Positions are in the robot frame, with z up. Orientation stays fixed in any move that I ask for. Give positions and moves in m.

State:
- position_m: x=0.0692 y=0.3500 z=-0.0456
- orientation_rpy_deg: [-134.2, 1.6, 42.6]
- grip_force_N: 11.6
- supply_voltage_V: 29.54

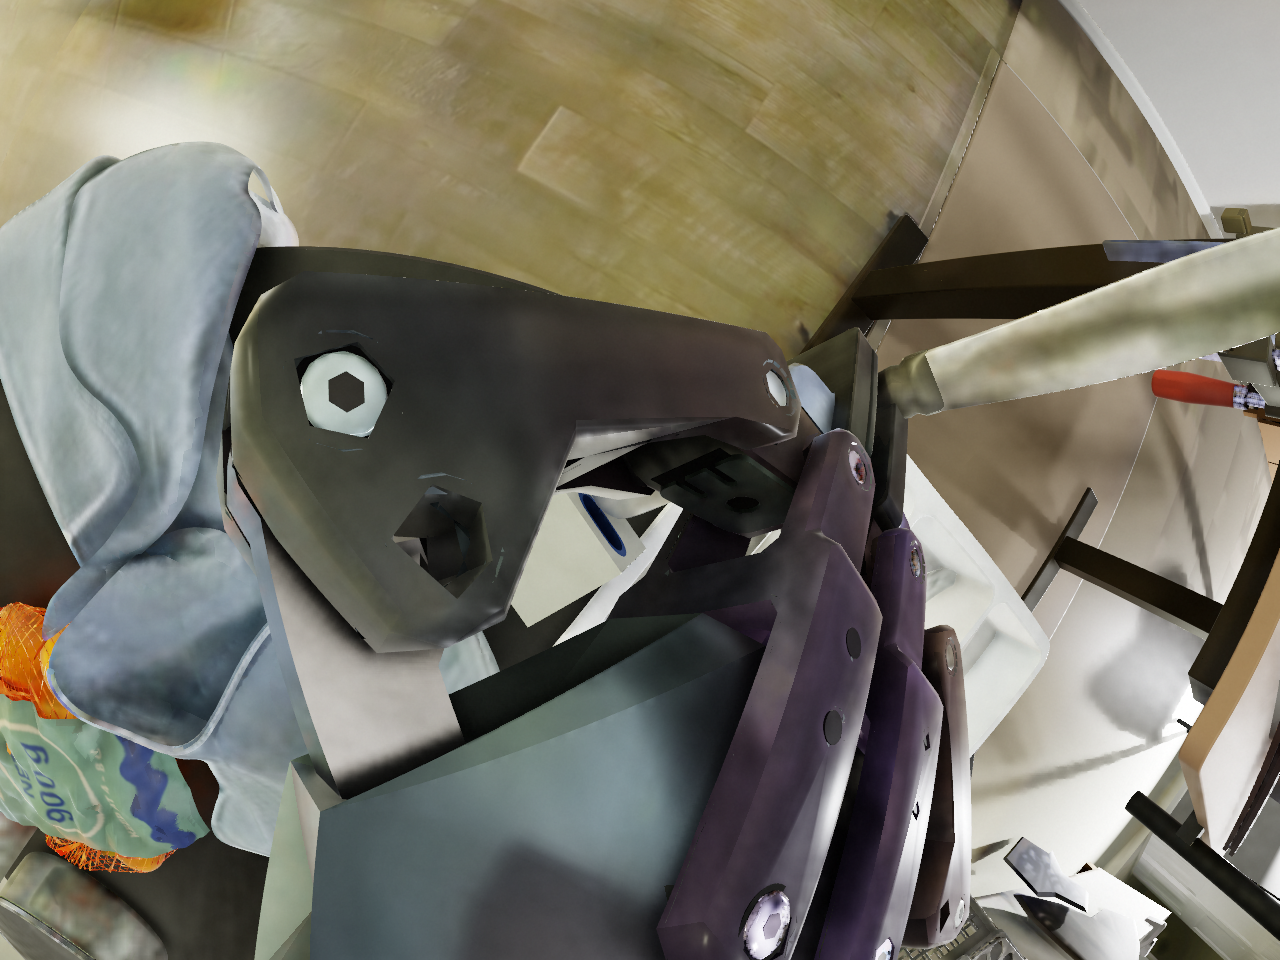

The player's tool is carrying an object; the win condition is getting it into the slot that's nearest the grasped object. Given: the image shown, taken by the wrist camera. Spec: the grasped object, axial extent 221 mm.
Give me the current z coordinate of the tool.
-0.0456
